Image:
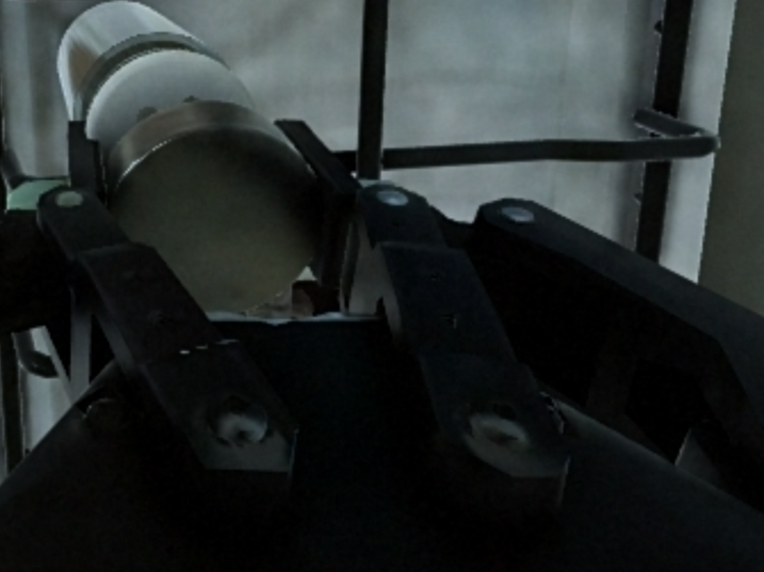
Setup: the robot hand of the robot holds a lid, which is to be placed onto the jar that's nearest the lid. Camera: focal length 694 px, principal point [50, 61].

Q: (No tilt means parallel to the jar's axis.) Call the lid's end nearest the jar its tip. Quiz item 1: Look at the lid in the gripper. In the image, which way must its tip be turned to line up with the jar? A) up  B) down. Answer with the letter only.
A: B
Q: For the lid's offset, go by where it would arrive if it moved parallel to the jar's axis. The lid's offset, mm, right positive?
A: 4.0 mm
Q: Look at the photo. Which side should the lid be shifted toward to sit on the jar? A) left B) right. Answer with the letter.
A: A
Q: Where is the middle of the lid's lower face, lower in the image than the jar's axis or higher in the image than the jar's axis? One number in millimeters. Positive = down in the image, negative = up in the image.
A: 9.5
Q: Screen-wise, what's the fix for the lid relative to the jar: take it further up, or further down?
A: Take it further up on the screen.
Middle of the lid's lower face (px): [199, 193]
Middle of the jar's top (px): [175, 141]
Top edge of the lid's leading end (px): [206, 98]
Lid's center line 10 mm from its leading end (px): [209, 217]
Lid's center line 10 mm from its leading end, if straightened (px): [211, 212]
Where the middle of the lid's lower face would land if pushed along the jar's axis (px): [192, 182]
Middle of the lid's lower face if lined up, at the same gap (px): [182, 151]
